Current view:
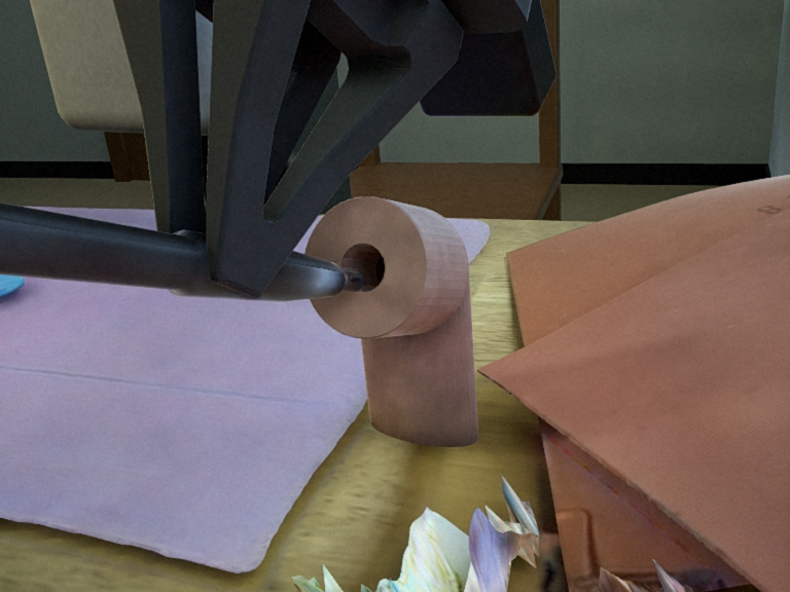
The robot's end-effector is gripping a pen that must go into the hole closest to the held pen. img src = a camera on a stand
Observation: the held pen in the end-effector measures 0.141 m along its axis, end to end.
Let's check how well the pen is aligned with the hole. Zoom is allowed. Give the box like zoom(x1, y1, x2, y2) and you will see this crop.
zoom(280, 210, 420, 350)
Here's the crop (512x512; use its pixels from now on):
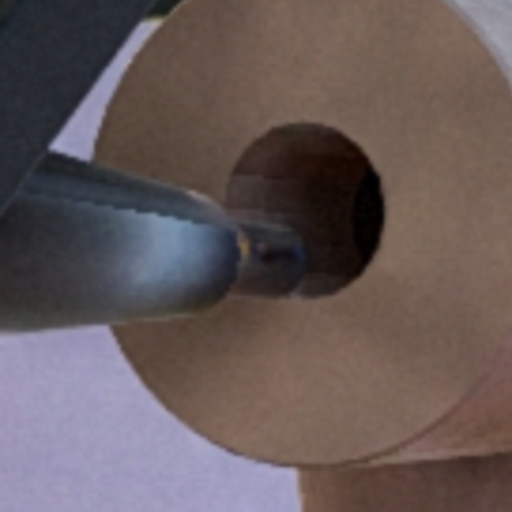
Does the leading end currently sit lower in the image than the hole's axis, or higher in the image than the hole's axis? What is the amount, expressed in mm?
4 mm lower
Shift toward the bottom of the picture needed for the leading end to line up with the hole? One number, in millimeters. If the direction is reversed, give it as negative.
-4
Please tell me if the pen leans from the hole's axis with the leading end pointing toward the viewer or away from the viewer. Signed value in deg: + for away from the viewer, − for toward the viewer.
-3
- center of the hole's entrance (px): (303, 210)
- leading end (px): (273, 262)
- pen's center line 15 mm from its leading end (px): (156, 246)
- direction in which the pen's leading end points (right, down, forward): [0.49, 0.05, 0.87]
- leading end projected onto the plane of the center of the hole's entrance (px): (290, 262)
